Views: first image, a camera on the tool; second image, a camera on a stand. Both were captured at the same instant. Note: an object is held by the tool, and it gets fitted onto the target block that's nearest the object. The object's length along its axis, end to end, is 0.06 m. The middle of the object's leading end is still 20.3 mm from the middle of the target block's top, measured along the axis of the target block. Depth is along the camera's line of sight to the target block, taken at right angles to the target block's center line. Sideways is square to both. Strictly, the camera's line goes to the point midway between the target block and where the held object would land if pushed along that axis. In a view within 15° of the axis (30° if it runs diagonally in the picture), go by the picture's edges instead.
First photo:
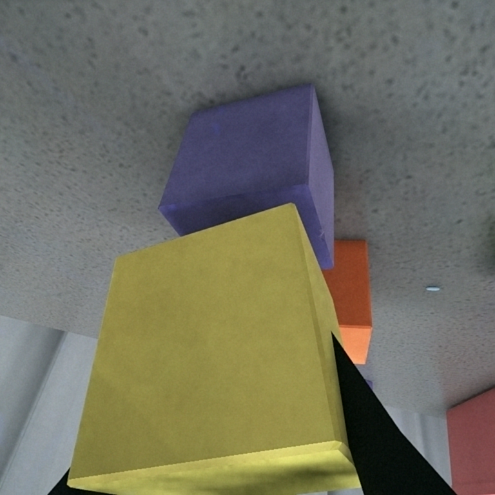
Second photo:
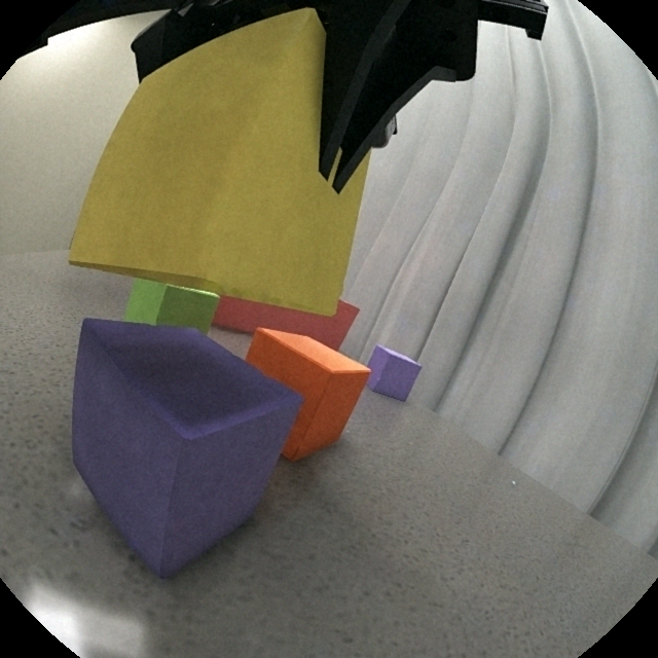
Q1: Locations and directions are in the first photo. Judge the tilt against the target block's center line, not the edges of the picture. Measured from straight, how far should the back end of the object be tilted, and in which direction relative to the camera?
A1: 6°, away from the camera
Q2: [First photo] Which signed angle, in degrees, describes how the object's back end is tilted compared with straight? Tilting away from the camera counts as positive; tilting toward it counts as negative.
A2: -6°
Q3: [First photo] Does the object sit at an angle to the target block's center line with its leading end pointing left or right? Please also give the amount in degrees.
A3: Left, 10°
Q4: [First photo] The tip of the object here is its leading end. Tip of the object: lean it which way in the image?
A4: Right
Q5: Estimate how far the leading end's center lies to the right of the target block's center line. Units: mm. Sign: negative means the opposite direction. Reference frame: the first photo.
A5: -3.3
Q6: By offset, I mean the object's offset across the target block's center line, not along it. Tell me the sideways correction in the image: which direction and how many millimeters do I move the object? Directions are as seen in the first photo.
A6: Right, 3.3 mm
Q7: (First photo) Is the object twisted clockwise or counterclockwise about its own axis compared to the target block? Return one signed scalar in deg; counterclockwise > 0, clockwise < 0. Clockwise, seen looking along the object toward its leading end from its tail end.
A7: 1
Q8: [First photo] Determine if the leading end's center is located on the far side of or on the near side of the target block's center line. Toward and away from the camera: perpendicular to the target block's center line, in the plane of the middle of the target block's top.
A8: Near side
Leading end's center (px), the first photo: (234, 279)
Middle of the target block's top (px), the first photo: (250, 241)
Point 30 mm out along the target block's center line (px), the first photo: (239, 313)
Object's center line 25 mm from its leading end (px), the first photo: (237, 348)
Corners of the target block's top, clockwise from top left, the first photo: (155, 208), (308, 184), (334, 270), (211, 278)
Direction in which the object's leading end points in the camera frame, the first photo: [-0.06, -0.77, 0.64]
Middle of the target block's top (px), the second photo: (191, 360)
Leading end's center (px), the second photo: (200, 289)
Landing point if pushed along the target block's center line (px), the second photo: (176, 361)
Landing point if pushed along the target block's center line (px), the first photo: (243, 231)
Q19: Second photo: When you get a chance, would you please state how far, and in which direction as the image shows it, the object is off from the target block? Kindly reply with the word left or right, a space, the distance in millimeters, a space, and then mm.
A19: left 3.9 mm
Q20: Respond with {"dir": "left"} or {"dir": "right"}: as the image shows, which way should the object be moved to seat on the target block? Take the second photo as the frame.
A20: {"dir": "right"}
